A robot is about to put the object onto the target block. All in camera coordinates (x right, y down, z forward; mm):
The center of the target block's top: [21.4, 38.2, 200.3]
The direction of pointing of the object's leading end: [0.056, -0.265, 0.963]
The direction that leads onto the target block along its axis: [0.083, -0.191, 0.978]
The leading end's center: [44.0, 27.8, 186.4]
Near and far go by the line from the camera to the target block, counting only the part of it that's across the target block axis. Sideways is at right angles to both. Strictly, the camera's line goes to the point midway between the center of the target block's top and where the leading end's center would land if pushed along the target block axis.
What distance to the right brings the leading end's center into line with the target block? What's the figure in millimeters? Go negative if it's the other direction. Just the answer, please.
-25.9
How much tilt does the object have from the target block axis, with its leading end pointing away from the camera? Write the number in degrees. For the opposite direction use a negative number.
-5
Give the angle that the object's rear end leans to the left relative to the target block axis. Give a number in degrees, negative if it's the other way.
0
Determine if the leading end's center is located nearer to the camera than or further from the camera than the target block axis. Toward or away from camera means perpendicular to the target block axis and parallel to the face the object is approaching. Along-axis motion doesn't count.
Nearer
